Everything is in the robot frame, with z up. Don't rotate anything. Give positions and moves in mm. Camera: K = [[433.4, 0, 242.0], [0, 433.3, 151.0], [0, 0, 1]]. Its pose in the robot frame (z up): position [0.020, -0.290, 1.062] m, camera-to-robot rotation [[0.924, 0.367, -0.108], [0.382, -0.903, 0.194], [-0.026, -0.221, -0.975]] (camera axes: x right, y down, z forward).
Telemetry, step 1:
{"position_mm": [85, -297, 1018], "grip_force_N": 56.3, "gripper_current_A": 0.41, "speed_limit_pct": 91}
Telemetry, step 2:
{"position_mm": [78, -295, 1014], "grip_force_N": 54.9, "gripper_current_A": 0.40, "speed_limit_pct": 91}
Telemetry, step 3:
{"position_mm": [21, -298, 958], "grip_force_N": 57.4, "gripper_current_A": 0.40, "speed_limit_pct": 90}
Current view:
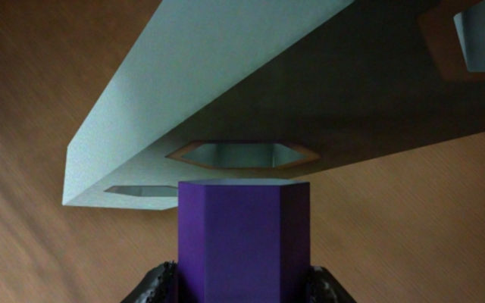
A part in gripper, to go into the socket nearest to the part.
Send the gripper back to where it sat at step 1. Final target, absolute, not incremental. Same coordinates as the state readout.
[85, -297, 1018]
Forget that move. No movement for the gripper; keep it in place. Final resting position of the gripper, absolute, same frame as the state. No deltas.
[21, -298, 958]
